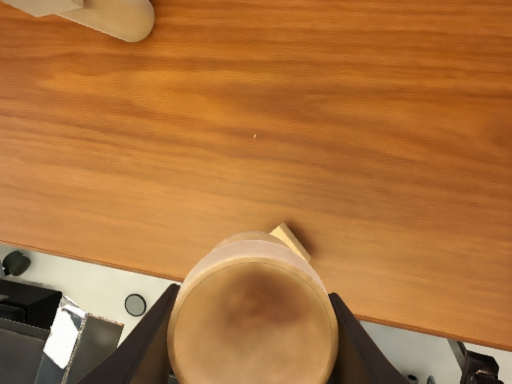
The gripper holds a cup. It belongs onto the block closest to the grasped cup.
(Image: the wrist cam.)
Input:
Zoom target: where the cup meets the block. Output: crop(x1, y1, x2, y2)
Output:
crop(90, 94, 380, 384)
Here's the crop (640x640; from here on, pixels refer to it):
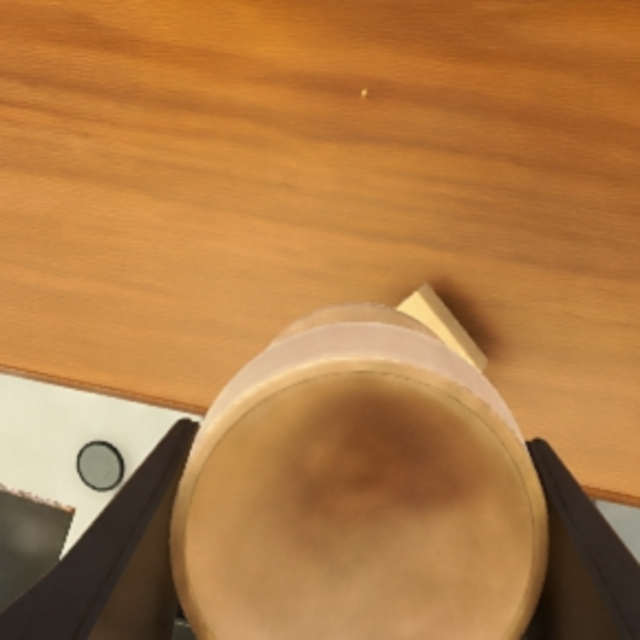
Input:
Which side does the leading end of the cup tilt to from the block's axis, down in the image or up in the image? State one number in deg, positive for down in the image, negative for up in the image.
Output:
1.0
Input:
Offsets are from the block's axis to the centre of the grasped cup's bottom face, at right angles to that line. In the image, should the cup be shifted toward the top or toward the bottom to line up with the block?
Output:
Toward the bottom
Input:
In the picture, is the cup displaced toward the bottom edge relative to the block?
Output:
No
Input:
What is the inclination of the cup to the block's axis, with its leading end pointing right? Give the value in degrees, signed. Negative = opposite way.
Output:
-15.1
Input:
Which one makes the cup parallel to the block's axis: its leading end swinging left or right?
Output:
right
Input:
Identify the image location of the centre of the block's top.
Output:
x=409, y=362
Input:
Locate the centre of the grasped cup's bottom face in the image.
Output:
x=357, y=412
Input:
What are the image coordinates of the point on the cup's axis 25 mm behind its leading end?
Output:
x=358, y=458
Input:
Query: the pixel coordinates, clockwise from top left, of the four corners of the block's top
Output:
x=338, y=352, x=417, y=289, x=483, y=373, x=401, y=434
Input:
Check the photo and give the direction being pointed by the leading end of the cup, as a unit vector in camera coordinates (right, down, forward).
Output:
[-0.02, -0.07, 1.00]
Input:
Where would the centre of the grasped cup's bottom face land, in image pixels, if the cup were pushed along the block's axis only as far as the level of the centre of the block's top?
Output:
x=434, y=323
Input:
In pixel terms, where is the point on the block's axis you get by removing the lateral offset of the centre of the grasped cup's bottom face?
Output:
x=321, y=469
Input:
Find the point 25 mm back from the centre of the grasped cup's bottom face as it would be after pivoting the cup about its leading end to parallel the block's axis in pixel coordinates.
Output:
x=316, y=459
